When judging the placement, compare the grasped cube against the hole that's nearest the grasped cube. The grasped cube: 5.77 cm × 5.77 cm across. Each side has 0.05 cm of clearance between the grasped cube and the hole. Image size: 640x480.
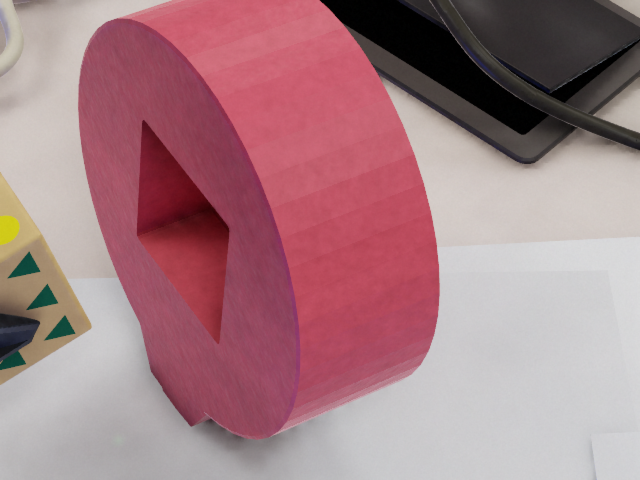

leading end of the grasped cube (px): (31, 225)
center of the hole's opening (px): (180, 232)
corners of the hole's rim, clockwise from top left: (142, 117), (229, 228), (219, 346), (136, 236)
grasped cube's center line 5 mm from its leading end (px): (18, 233)
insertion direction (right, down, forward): [0.84, -0.33, 0.42]
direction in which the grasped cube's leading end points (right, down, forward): [0.84, -0.52, 0.14]
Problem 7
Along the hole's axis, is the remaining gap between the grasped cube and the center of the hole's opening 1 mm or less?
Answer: no
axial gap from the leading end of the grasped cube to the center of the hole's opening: 50.5 mm
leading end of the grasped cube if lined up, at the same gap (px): (49, 282)
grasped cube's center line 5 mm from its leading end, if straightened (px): (17, 230)
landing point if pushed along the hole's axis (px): (164, 177)
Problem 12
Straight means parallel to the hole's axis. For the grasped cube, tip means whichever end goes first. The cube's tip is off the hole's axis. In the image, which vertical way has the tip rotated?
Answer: Up
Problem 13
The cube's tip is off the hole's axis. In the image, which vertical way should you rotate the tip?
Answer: Down
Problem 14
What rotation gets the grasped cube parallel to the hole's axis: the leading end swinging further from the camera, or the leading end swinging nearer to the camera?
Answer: further
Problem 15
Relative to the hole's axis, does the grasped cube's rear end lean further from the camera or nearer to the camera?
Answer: further
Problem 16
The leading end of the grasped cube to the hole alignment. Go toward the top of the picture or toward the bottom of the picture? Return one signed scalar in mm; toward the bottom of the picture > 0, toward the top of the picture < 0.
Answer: 19.7
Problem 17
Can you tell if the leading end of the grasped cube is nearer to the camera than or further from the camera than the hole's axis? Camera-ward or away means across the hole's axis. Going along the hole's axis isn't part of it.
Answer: nearer
